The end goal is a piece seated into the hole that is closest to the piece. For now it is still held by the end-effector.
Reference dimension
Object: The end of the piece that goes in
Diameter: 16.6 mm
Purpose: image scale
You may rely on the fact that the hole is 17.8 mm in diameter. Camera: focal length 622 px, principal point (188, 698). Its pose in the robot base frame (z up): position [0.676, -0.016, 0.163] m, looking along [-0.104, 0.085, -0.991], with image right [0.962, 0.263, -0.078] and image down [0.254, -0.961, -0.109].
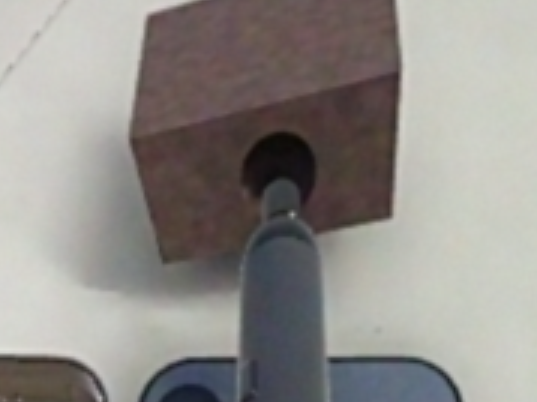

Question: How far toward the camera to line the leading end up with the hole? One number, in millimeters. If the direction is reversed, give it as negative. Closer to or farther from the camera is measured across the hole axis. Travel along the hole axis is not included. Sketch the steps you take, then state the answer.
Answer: Leading end at (280, 197), hole at (278, 178)
Gap along the axis ≈ 17.8 mm
Pushed straight in, it lands at (281, 144)
Its miss has a component of 33.6 px toward the camera
Scale that way ≈ 5.13 px/mm
Offset = 33.6 / 5.13 = 6.5 mm
=> -6.5
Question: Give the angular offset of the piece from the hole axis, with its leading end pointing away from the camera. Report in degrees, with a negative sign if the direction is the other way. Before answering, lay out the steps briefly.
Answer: Leading end at (280, 197)
50 mm back along its center line: (281, 378)
If it were straight, that would be at (277, 379)
The difference has a component of 0.9 px toward the camera
At about 4.54 px/mm, that's 0.9 / 4.54 = 0.2 mm
Its rear end leans asin(0.2 / 50) = 0° that way
=> 0
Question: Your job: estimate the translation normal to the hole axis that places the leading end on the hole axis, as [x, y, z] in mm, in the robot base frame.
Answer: [0.1, -1.6, -6.4]
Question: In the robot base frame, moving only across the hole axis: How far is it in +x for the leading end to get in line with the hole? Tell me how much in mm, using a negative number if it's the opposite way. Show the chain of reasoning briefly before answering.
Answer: Move right ≈ -0.6 mm, along [0.97, 0.23, 0.05]
Move away from the camera ≈ 6.5 mm, along [0.10, -0.22, -0.97]
x: -0.6 × 0.97 + 6.5 × 0.1 = 0.1 mm
=> 0.1
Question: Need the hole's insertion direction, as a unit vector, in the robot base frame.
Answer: [-0.21, 0.95, -0.24]
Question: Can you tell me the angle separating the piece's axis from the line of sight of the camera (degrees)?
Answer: 31°
